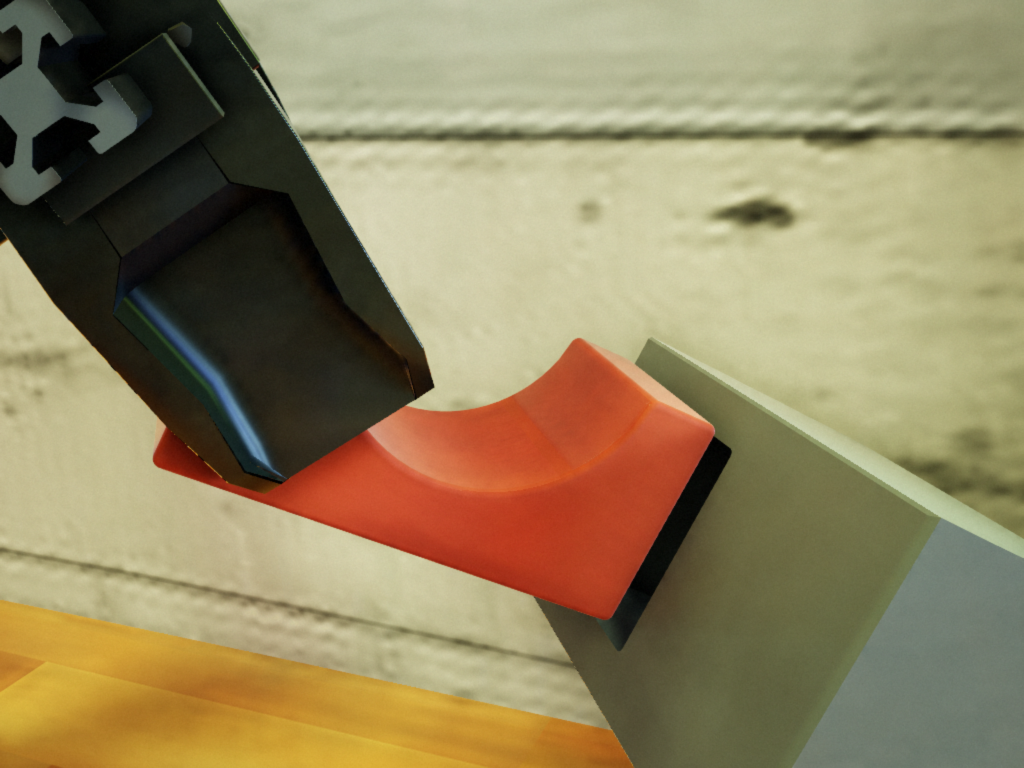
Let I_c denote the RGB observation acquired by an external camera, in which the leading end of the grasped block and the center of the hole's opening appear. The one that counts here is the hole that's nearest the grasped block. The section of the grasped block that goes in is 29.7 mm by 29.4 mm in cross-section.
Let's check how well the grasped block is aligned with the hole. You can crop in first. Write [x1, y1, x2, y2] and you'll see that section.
[280, 248, 800, 768]
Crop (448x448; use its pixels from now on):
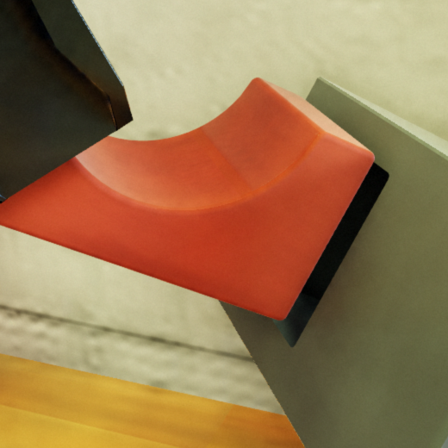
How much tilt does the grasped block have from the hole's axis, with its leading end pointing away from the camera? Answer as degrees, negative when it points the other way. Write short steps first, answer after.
Leading end at (294, 202)
30 mm back along its center line: (131, 133)
If it were straight, that would be at (131, 129)
The difference has a component of 1.8 px toward the camera
At about 1.92 px/mm, that's 1.8 / 1.92 = 0.9 mm
Its back end leans asin(0.9 / 30) = 2° that way, so its leading end points away from the camera
=> 2
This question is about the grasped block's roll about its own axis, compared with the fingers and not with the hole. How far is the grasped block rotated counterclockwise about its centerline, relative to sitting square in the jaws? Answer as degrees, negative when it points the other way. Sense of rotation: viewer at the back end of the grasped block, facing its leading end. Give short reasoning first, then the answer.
Across its leading end, its midline runs from (253, 278) to (337, 123)
Square in the fingers, that would run from (252, 277) to (338, 124)
So it's rolled about 1° counterclockwise
=> 1
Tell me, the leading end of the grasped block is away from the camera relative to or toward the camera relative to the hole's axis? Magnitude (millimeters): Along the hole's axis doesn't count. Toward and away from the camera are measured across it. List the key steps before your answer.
Leading end at (294, 202), hole at (304, 224)
Gap along the axis ≈ 3.4 mm
Pushed straight in, it lands at (312, 209)
Its miss has a component of 1.4 px toward the camera
Scale that way ≈ 2.99 px/mm
Offset = 1.4 / 2.99 = 0.5 mm
=> toward, 0.5 mm
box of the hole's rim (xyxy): [234, 117, 390, 349]
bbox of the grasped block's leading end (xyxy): [226, 96, 379, 324]
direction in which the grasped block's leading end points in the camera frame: [0.85, 0.37, 0.37]
